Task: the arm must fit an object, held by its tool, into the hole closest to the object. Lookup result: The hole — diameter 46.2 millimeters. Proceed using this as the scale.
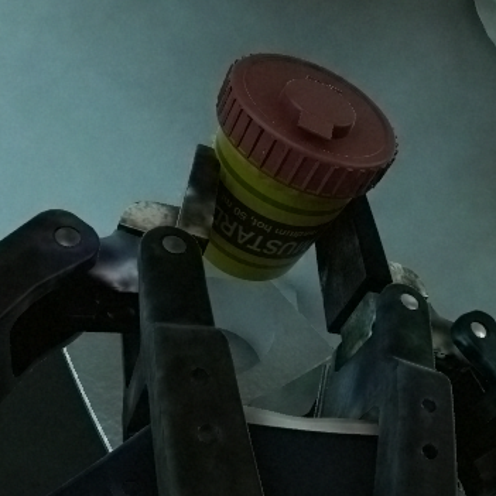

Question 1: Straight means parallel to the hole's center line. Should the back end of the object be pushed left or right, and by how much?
Left, 15.1°

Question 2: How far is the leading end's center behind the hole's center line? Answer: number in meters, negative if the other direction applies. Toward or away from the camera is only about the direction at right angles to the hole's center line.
+0.011

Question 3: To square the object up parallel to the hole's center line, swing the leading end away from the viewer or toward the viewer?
toward
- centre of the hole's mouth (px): x=210, y=323
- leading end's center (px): x=244, y=234
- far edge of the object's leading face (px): x=248, y=195
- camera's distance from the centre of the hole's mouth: 17.1 cm
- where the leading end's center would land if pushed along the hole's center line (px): x=234, y=303
